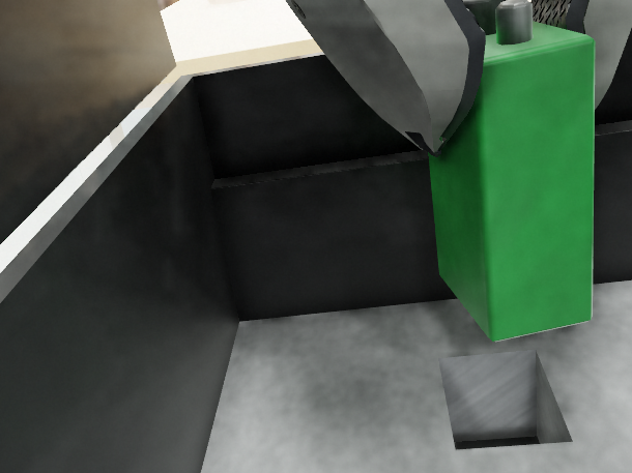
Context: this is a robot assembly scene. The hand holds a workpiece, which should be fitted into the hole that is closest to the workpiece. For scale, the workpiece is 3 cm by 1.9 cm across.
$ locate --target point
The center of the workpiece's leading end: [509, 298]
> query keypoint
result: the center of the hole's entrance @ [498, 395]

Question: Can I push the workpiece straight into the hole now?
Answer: No. Turn the workpiece 12° clockwise, as seen from its tail end. Move the workpiece 3 mm to the left and 4 mm toward the viewer. Then push it straight in.

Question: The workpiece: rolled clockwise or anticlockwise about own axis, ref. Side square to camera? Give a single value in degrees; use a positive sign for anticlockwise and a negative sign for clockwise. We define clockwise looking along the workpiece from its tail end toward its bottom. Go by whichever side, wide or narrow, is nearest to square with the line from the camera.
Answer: 21

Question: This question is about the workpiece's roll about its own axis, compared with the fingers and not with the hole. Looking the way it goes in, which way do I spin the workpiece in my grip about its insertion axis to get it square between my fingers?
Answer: Clockwise

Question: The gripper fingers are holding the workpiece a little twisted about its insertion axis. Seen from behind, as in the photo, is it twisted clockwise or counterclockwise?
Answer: Counterclockwise

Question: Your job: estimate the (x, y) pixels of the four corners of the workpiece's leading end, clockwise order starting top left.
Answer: [438, 277], [525, 258], [595, 323], [491, 346]

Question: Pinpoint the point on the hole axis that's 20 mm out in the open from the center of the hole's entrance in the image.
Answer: [494, 310]

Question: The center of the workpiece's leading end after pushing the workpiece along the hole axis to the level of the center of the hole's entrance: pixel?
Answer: [512, 385]
